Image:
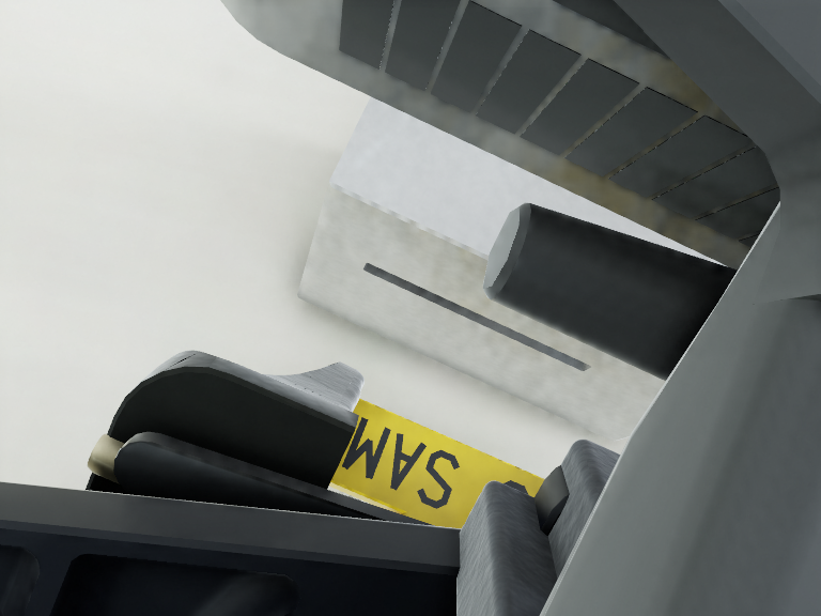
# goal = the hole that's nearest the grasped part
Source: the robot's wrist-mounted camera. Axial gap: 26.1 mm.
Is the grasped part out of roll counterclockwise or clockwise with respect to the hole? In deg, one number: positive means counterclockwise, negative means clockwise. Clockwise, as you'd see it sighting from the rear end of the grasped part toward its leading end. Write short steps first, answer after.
Across its leading end, its midline runs from [351, 397] to [580, 497]
Matched to the hole, that would run from [351, 397] to [580, 498]
So it's rolled about 1° counterclockwise
Final answer: 1

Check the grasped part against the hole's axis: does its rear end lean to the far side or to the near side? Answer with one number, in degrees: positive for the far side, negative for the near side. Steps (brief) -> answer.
Leading end at [467, 448]
10 mm back along its center line: [451, 495]
If it were straight, that would be at [449, 496]
The difference has a component of 1.0 px to the near side
At about 0.83 px/mm, that's 1.0 / 0.83 = 1.2 mm
Its rear end leans asin(1.2 / 10) = 7° that way, so its leading end points to the far side
Final answer: -7

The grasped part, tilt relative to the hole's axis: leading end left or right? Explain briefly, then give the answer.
Leading end at [467, 448]
10 mm back along its center line: [451, 495]
If it were straight, that would be at [449, 496]
The difference has a component of 1.5 px right
At about 5.31 px/mm, that's 1.5 / 5.31 = 0.3 mm
Its rear end leans asin(0.3 / 10) = 2° that way, so its leading end points left
Final answer: left

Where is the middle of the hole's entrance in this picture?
[477, 318]

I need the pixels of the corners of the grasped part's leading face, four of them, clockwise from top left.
[353, 394], [585, 495], [576, 499], [349, 400]

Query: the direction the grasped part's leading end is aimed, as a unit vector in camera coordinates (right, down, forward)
[0.34, -0.83, 0.44]

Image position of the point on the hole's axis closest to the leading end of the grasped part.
[431, 434]

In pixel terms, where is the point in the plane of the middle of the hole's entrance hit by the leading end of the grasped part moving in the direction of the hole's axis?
[512, 330]
